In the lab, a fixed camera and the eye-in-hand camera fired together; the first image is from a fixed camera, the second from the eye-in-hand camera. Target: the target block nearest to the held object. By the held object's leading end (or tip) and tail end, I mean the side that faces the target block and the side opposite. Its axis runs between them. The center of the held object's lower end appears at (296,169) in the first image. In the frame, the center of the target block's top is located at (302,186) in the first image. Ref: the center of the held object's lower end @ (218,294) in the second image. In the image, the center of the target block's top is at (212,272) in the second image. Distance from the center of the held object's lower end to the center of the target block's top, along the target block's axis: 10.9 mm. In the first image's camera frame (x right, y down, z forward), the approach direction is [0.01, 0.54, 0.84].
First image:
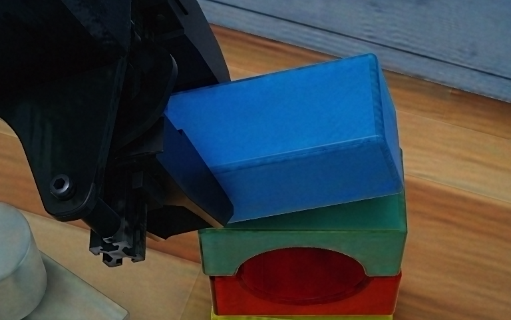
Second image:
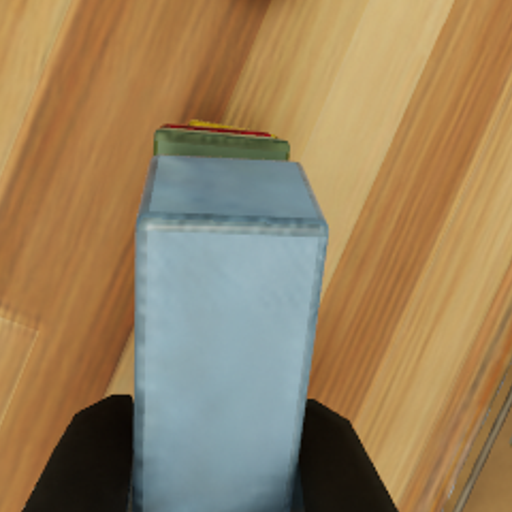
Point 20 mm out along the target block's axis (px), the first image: (303,149)
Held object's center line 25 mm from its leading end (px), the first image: (271,122)
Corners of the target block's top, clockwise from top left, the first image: (201,143), (401,144), (408,232), (197,231)
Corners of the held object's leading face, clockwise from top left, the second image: (149,151), (303,158), (274,411), (145,410)
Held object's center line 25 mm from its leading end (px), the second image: (221,374)
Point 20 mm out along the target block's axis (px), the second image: (216,297)
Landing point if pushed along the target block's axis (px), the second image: (216,281)
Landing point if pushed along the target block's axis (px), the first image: (295,189)
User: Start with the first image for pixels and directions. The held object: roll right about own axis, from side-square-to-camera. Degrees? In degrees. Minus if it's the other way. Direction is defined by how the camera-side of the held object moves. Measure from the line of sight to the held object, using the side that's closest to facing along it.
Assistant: -21
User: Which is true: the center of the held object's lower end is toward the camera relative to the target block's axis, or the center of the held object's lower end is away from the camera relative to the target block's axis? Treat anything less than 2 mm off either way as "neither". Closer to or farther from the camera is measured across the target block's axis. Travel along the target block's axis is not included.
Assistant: neither
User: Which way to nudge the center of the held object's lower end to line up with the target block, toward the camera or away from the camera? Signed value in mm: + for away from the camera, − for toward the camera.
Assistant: 1.0
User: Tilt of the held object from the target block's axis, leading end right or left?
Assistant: Right
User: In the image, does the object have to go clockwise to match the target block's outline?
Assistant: Yes.
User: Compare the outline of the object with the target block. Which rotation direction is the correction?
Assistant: Clockwise
